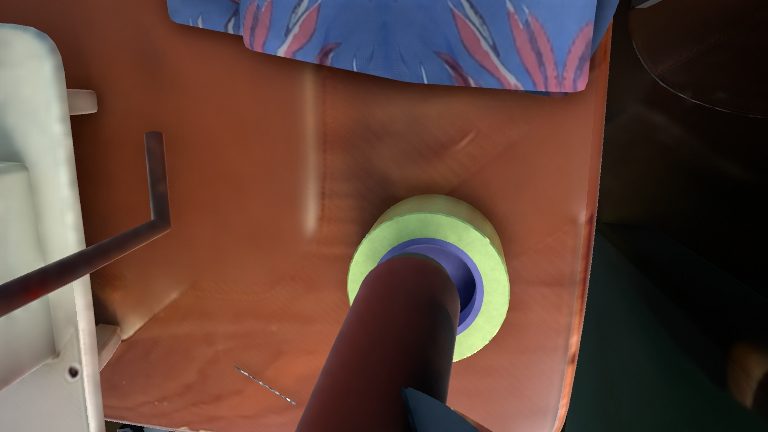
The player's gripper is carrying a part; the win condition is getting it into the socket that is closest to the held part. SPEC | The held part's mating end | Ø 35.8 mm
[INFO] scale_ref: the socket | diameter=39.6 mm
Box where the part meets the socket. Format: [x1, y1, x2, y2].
[260, 102, 590, 432]
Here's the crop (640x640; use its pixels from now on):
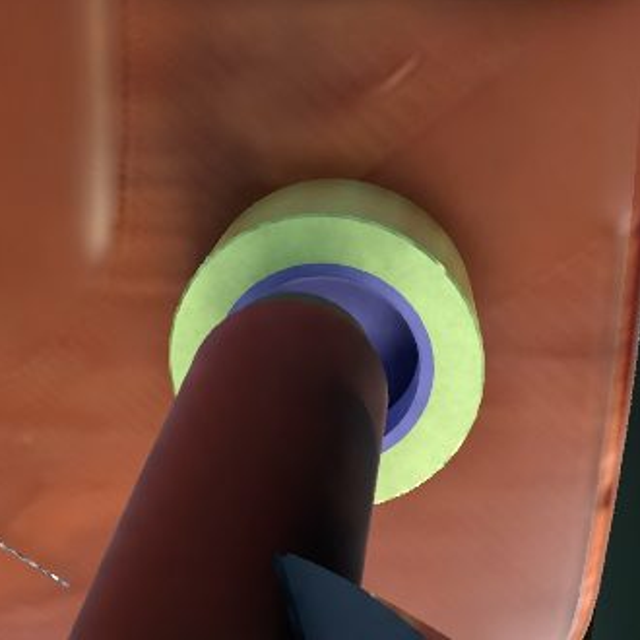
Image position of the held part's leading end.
(294, 370)
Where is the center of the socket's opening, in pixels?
(322, 367)
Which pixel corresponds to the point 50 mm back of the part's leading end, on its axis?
(254, 496)
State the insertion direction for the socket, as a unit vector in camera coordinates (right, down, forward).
[0.17, -0.24, 0.96]
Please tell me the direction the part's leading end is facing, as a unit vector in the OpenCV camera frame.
[0.17, -0.21, 0.96]
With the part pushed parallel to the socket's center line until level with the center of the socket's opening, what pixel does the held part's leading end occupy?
(301, 348)
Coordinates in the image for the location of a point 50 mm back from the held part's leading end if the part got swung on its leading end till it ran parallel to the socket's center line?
(255, 504)
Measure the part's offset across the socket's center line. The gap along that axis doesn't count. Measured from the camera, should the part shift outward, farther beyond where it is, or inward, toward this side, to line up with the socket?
Outward
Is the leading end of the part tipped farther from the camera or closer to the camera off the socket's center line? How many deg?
Farther, 1 degree
